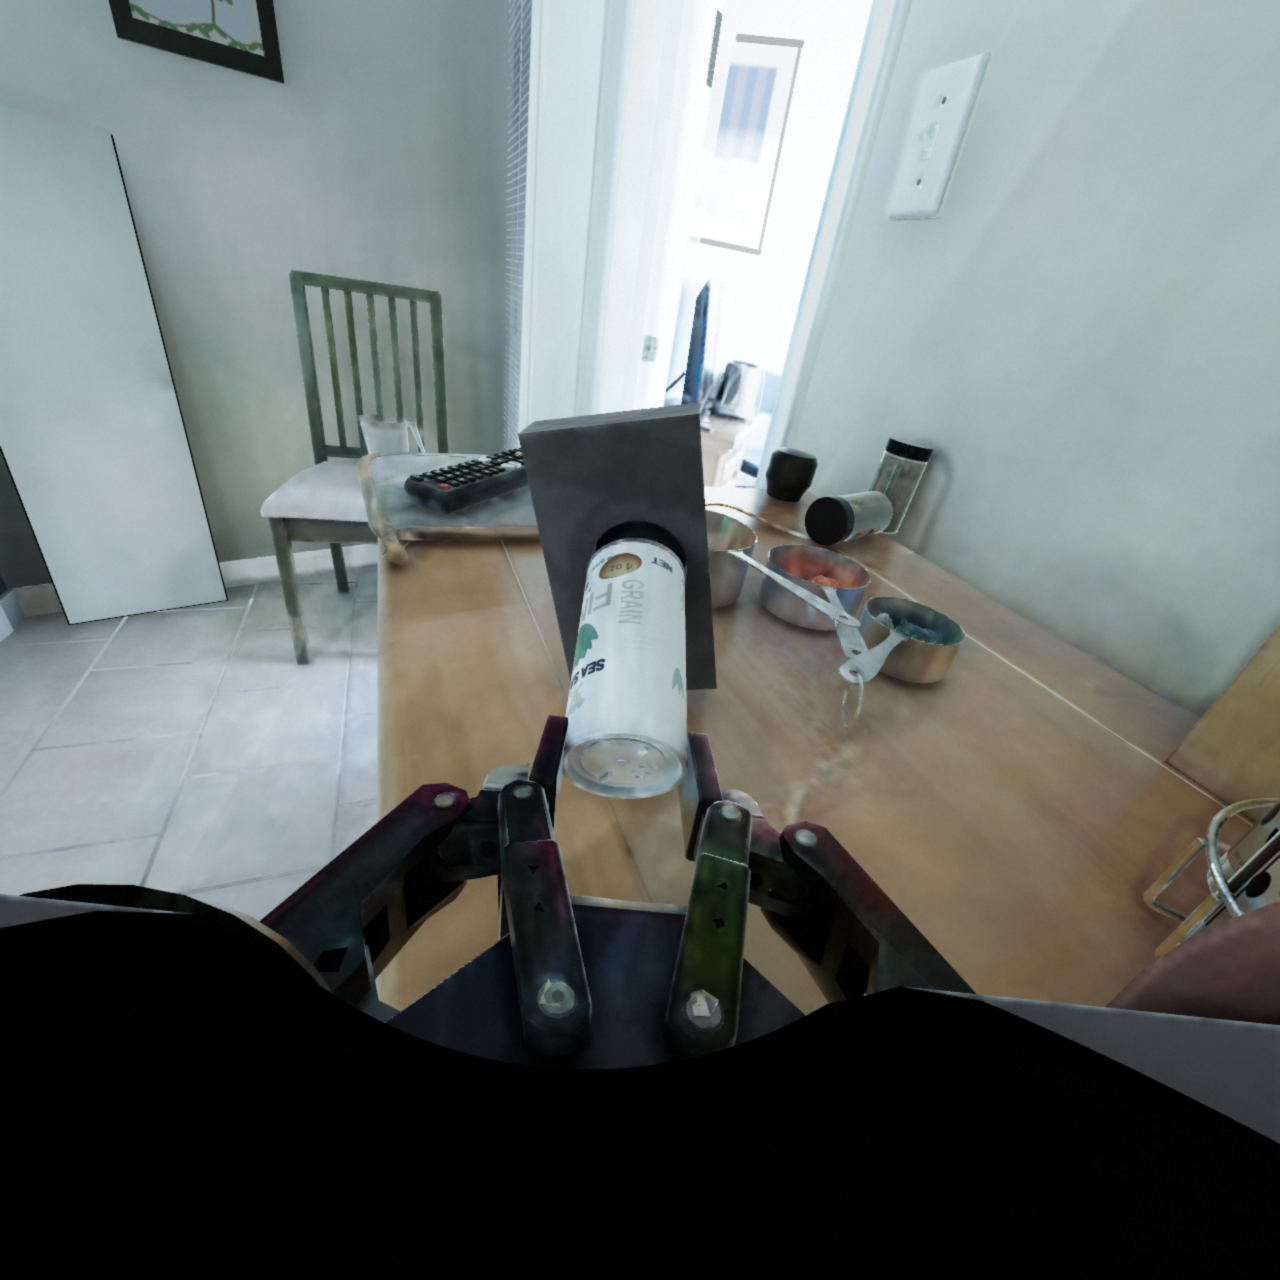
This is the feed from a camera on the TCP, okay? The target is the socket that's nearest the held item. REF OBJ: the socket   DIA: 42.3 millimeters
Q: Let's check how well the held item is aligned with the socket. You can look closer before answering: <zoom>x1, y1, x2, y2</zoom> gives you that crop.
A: <zoom>420, 340, 880, 800</zoom>
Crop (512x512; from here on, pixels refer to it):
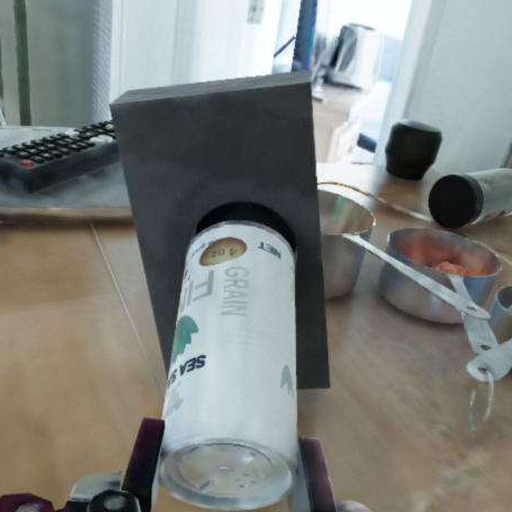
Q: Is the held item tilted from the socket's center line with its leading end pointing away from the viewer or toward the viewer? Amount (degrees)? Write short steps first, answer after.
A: If it were straight, the held item would be seen about 25° from end-on
It's seen about 42° from end-on
Its tail end leans 42 - 25 = 17° away from the viewer, so its leading end points toward the viewer
Answer: Toward, 17 deg
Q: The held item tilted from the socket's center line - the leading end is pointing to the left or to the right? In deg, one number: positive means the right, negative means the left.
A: -5
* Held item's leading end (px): (240, 263)
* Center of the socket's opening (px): (243, 253)
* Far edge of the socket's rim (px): (233, 299)
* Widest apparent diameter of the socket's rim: 108 px
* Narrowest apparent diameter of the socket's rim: 99 px
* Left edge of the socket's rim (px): (190, 242)
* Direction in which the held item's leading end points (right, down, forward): [0.04, -0.74, 0.67]
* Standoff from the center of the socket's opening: 11.1 mm
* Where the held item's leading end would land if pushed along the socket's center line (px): (242, 251)
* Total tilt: 18 deg
